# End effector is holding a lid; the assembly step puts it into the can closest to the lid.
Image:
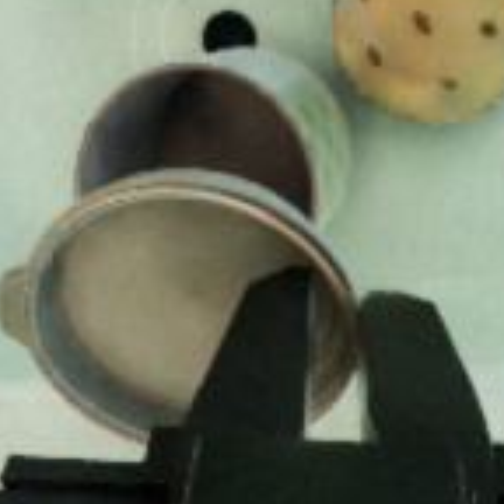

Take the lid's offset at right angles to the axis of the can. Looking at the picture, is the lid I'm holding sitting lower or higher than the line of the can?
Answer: lower
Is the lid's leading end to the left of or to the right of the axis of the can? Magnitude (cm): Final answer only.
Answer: right, 1.42 cm
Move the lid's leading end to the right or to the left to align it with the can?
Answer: left
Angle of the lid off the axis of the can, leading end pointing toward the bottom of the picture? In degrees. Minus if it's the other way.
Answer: -23
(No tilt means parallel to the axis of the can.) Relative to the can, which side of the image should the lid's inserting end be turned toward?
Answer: Right
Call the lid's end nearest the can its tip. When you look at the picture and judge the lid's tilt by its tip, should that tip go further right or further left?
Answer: The tip should go further right.
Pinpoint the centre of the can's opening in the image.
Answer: [192, 190]
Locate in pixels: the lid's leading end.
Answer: [195, 293]
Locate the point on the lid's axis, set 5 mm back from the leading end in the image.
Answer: [191, 312]
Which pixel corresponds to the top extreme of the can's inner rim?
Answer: [192, 68]
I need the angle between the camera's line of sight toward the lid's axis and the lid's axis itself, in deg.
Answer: 43 deg
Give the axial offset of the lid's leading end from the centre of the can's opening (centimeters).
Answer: 4.09 cm
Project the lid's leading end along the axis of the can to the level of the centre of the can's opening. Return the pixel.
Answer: [248, 235]
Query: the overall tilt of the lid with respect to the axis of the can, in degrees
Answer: 24 deg
